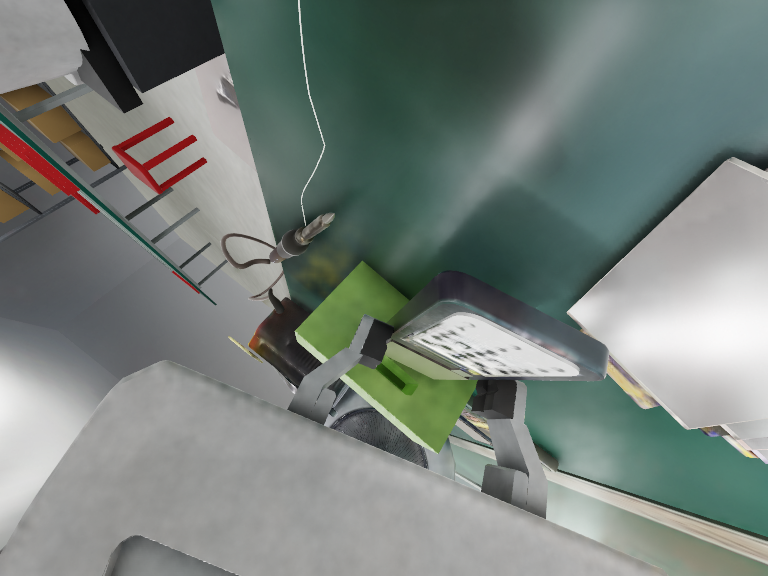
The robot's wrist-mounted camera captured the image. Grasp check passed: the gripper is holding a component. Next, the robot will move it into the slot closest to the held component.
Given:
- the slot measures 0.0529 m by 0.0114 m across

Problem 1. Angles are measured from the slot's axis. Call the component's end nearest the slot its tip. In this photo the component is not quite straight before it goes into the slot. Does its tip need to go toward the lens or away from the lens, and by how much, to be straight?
Toward the lens, 4°
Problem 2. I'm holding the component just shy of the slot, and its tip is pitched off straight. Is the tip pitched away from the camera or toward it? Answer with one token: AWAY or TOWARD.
AWAY
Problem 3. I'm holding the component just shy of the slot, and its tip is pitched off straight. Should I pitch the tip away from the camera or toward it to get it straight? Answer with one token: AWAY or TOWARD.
TOWARD
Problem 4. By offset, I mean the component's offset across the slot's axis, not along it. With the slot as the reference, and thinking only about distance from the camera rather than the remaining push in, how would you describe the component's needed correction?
Closer to the camera
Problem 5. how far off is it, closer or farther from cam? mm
farther, 14 mm
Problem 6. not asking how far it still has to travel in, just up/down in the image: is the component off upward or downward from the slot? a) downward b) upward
b
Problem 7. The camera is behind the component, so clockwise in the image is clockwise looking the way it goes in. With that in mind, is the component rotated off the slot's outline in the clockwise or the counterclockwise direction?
It's rotated off in the counterclockwise direction.
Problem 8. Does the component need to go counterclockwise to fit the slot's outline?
No
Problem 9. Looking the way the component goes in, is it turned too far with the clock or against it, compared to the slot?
Against it
